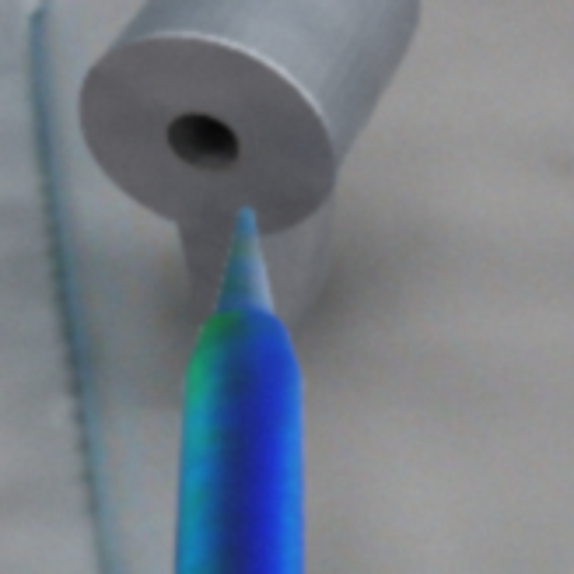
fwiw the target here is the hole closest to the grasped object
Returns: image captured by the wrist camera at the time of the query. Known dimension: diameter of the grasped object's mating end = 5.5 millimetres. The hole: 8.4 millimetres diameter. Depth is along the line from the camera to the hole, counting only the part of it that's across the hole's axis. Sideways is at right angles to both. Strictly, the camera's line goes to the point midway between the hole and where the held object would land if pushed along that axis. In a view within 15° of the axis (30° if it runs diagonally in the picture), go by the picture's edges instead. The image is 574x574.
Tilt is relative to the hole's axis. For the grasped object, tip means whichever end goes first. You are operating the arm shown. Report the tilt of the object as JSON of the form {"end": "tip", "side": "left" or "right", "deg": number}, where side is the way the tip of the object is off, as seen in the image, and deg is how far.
{"end": "tip", "side": "left", "deg": 18}
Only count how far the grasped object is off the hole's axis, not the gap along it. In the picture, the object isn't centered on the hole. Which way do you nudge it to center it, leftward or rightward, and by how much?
Leftward, 8 mm
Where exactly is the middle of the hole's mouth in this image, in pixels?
(203, 142)
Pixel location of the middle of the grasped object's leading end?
(245, 212)
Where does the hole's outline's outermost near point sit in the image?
(216, 119)
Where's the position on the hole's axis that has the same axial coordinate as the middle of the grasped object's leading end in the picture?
(174, 186)
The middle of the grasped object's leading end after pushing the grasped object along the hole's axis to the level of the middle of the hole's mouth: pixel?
(271, 167)
